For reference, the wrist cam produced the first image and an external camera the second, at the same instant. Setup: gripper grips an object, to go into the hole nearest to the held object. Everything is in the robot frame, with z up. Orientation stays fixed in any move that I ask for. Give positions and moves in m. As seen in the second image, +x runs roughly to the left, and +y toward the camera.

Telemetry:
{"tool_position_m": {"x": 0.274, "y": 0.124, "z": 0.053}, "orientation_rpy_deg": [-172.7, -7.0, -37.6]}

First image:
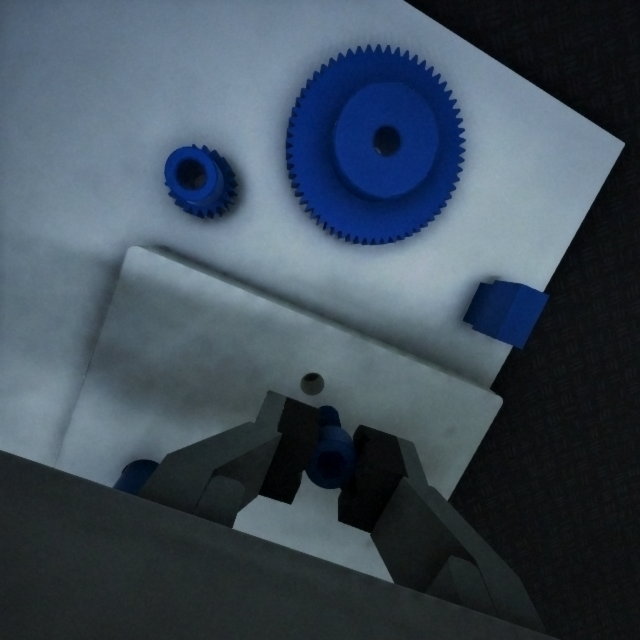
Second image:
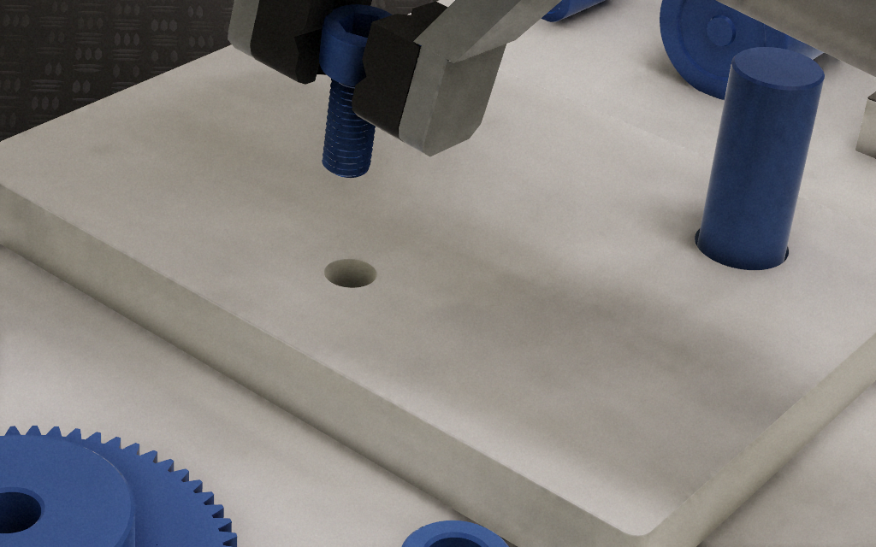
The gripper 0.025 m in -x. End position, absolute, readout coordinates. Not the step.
{"x": 0.249, "y": 0.124, "z": 0.053}
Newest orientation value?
[-172.7, -7.0, -37.6]
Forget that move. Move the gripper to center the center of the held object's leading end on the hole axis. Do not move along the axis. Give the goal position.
{"x": 0.272, "y": 0.128, "z": 0.053}
